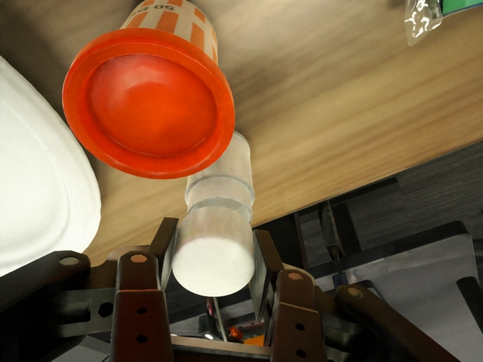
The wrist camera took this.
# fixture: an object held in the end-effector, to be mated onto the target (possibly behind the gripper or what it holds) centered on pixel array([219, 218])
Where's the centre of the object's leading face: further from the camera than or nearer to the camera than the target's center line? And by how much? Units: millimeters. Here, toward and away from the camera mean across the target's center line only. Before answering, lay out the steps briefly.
Leading end at x=215, y=236, target at x=219, y=218
Gap along the axis ≈ 8.7 mm
Pushed straight on, it lands at x=215, y=220
Its miss has a component of 2.1 px further from the camera
Scale that way ≈ 1.36 px/mm
Offset = 2.1 / 1.36 = 1.5 mm
Final answer: further, 1.5 mm
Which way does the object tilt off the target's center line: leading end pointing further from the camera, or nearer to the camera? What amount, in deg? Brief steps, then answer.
If it were straight, the object would be seen about 55° from end-on
It's seen about 40° from end-on
Its rear end leans 55 - 40 = 15° nearer to the camera, so its leading end points further from the camera
Final answer: further, 15 deg
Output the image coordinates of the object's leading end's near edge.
x=216, y=205
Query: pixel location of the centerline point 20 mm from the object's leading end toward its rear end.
x=213, y=270
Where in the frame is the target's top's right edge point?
x=252, y=219
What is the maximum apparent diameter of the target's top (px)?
66 px
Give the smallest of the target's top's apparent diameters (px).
41 px
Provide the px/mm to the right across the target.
2.2
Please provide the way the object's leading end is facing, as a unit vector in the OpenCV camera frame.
[-0.03, -0.51, 0.86]
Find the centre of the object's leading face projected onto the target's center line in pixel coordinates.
x=219, y=234
